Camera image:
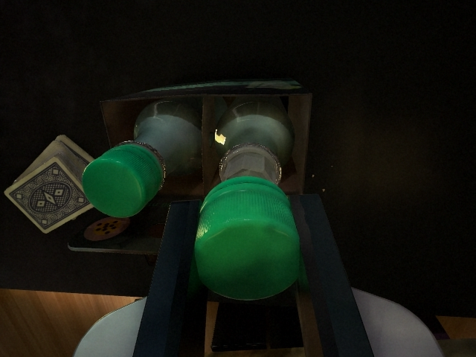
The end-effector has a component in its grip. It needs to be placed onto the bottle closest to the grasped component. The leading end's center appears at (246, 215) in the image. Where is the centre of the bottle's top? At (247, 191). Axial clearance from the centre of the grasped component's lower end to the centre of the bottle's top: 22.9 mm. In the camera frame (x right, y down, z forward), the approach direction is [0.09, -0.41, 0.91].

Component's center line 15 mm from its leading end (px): (248, 255)
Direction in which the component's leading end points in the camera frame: [-0.01, -0.49, 0.87]
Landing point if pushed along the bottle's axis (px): (249, 180)
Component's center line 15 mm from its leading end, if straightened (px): (241, 250)

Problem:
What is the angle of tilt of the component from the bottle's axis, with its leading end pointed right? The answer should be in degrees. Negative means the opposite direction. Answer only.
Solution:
-6

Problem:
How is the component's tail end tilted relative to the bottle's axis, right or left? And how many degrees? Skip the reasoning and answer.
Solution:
Right, 6°

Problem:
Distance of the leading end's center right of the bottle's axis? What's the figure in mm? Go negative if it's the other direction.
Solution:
0.4

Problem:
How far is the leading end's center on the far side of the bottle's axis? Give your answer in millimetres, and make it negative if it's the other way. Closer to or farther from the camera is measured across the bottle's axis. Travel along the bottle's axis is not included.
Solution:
-4.3

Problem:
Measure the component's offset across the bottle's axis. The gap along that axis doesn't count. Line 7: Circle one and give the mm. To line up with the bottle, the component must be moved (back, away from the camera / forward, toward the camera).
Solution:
Back, away from the camera, 4.3 mm

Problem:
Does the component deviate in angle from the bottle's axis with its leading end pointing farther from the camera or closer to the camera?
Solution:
Closer
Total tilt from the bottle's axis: 7°
